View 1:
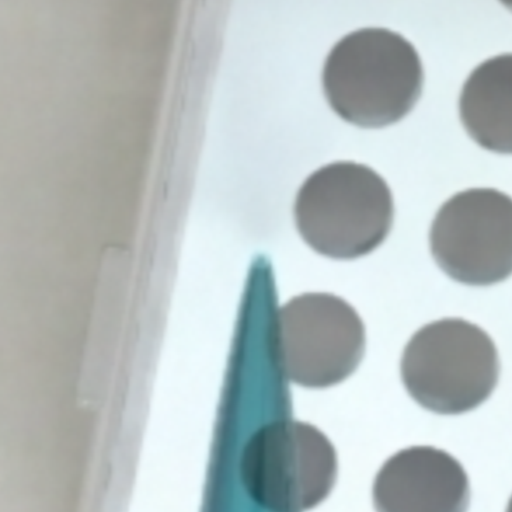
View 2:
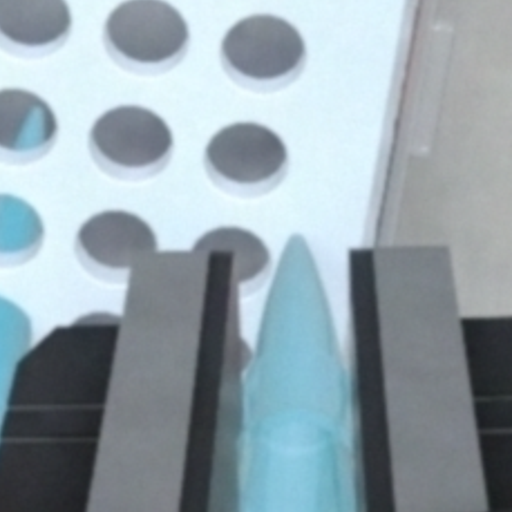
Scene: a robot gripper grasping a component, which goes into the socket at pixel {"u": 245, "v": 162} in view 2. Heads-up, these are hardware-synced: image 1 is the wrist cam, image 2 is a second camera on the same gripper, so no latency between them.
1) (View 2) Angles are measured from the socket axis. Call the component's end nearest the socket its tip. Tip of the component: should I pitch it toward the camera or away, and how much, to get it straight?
Toward, 12°
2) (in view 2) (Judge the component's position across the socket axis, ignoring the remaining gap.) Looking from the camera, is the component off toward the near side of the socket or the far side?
Far side
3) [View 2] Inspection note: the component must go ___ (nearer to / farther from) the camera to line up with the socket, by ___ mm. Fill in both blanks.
Nearer to, 6.6 mm
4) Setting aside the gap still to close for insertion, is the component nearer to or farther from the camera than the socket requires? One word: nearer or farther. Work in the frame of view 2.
farther
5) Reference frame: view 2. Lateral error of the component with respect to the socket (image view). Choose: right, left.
Right
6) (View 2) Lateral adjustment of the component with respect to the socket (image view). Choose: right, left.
Left
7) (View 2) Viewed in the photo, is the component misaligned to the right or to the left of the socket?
Right
